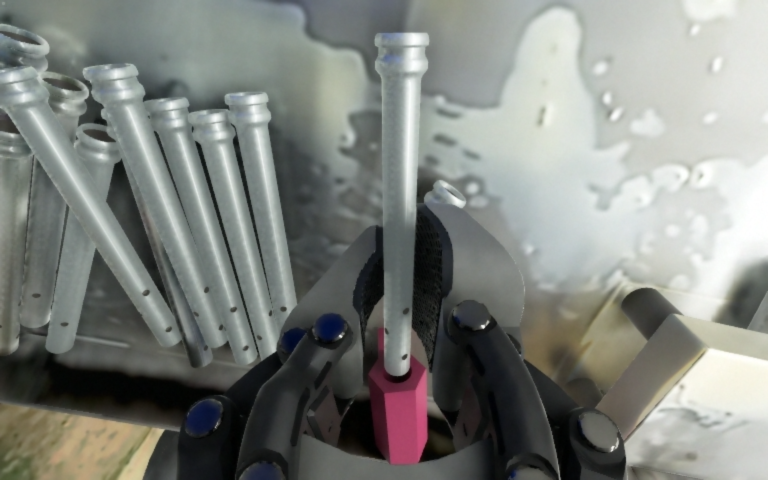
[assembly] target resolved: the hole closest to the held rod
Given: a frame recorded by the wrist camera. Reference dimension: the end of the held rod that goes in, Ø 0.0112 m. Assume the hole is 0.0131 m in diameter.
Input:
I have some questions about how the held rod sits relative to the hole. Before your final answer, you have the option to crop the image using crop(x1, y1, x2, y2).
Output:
crop(300, 270, 420, 390)
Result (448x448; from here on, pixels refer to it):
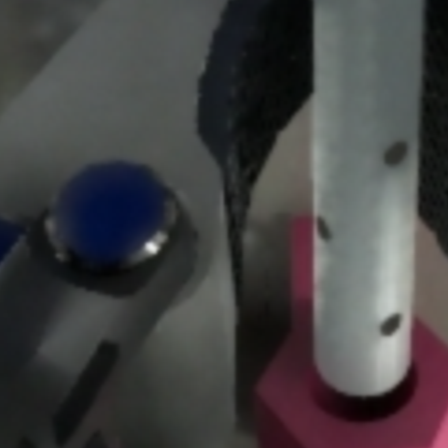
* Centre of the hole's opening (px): (362, 377)
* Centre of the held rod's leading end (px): (362, 360)
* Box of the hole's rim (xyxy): [306, 335, 418, 422]
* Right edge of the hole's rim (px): (418, 374)
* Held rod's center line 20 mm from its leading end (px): (364, 233)
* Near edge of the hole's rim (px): (365, 422)
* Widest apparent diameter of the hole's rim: 112 px
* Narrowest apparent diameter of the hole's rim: 87 px
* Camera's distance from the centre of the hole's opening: 16.9 cm
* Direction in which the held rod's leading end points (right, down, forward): [0.01, 0.87, 0.49]
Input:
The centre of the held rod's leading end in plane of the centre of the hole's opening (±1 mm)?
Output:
Yes
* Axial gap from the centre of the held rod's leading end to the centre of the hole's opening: 1 mm
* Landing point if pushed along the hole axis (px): (362, 364)
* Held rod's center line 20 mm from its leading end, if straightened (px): (353, 228)
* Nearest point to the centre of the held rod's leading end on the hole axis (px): (361, 372)
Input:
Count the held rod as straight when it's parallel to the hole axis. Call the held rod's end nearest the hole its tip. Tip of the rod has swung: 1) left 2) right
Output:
1
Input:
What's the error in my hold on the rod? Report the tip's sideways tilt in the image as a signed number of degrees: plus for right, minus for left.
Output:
-3.2°
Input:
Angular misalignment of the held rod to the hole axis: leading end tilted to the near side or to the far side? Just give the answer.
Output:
Far side
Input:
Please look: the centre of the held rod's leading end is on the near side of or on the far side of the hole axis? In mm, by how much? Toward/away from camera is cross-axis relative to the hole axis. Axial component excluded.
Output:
2 mm to the far side
